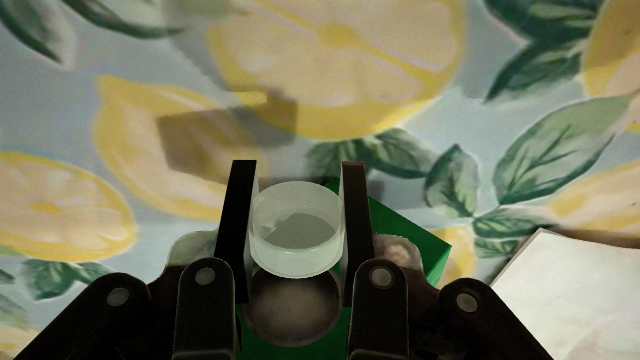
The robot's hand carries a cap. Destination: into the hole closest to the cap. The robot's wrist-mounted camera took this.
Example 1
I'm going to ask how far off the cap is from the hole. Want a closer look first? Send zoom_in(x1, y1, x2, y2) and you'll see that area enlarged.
zoom_in(170, 120, 410, 360)
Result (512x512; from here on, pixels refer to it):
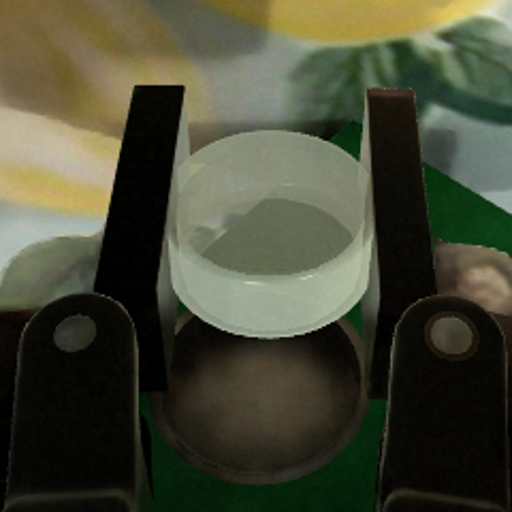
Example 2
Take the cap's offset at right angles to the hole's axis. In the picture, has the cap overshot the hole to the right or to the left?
It has overshot to the right.
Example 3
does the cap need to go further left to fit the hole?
yes
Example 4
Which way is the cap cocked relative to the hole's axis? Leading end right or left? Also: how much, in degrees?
1° left
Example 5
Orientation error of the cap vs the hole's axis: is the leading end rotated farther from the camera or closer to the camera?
closer
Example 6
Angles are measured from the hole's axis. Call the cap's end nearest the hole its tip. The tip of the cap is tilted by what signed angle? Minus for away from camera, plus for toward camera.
+7°
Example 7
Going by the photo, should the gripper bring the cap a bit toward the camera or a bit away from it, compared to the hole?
A bit toward the camera, 2 mm.
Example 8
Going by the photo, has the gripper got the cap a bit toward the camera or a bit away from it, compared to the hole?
A bit away from the camera, 2 mm.
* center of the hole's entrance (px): (260,377)
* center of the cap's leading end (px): (271,260)
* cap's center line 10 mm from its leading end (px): (270,207)
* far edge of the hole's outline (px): (258,292)
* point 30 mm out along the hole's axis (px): (255,260)
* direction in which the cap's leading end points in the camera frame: [-0.02, 0.77, 0.64]
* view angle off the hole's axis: 30°
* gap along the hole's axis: 27 mm
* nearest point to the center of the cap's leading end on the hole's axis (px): (256,272)
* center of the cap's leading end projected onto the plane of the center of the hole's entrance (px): (273,365)
